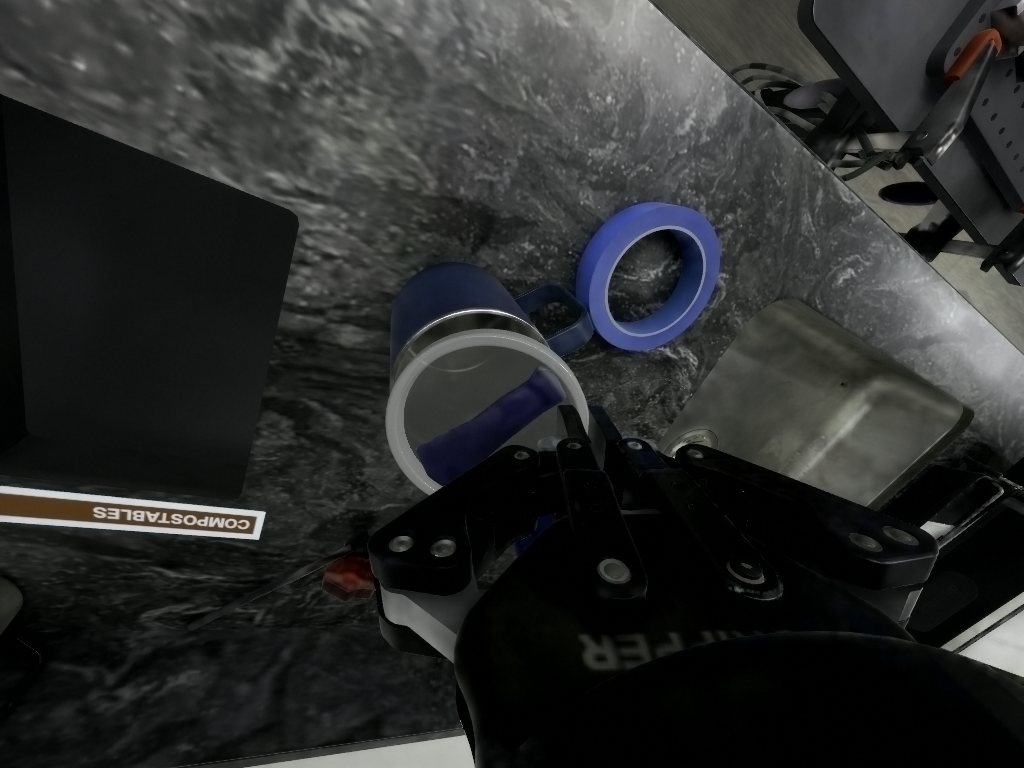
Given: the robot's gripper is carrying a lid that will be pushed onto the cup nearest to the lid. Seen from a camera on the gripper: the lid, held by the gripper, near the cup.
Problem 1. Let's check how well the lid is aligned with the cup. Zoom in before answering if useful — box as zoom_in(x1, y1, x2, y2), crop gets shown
zoom_in(330, 250, 670, 590)
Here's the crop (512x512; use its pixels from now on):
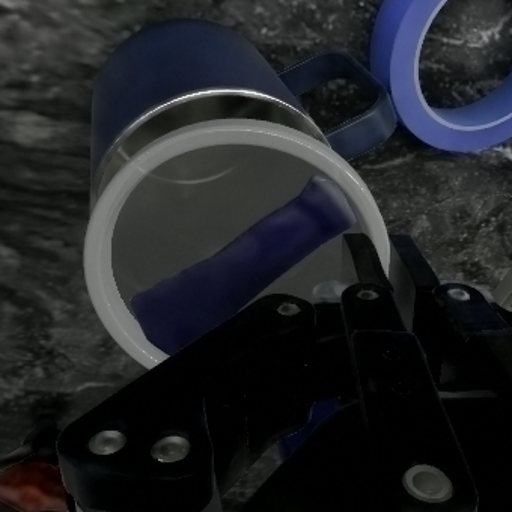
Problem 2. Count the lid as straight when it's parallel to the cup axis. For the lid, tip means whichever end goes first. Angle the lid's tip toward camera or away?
toward
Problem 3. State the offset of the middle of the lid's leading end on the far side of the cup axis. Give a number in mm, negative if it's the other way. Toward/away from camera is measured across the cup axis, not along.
1
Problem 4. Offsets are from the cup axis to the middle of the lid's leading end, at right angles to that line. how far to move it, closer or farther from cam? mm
closer, 1 mm
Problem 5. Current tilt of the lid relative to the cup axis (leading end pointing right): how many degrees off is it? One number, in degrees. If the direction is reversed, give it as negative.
11
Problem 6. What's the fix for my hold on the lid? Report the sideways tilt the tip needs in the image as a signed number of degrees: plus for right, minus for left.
-11°
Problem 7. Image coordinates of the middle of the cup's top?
(222, 210)
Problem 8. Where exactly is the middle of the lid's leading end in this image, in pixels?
(239, 261)
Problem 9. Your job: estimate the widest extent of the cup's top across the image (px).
256 px
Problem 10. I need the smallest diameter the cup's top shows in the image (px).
214 px
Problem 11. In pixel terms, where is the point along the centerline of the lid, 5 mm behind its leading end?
(238, 269)
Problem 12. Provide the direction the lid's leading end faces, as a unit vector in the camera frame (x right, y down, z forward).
[-0.01, -0.39, 0.92]
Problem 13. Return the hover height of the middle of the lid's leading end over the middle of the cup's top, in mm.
28 mm
